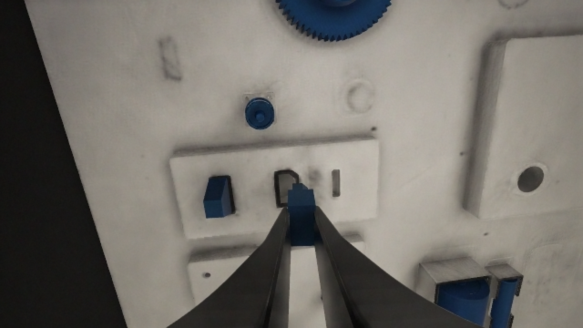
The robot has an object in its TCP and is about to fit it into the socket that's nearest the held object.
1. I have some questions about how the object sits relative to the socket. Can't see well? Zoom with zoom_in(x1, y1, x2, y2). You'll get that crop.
zoom_in(260, 140, 360, 240)
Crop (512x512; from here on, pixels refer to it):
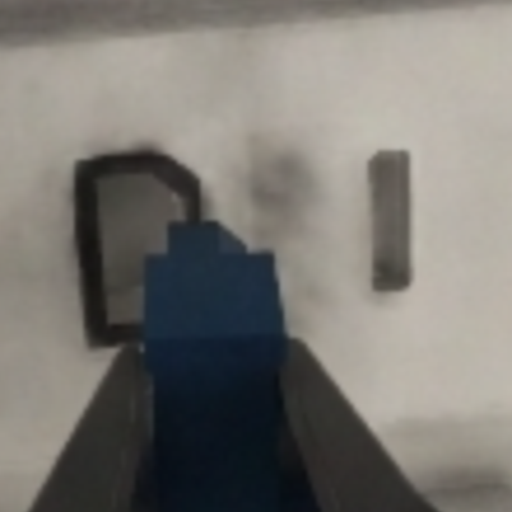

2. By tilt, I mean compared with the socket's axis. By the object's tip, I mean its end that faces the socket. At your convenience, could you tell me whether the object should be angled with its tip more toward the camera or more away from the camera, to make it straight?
Away

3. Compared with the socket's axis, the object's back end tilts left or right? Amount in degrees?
left, 8°

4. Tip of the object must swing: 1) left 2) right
1

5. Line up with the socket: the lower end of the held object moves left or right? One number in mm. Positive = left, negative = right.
5.2

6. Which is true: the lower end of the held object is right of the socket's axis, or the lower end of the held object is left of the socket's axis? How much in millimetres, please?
right, 5.2 mm
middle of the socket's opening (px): [143, 249]
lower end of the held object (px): [208, 294]
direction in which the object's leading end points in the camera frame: [0.00, -0.37, 0.93]
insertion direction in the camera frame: [-0.12, -0.30, 0.95]
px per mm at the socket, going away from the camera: 8.3
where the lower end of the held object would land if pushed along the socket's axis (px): [189, 241]
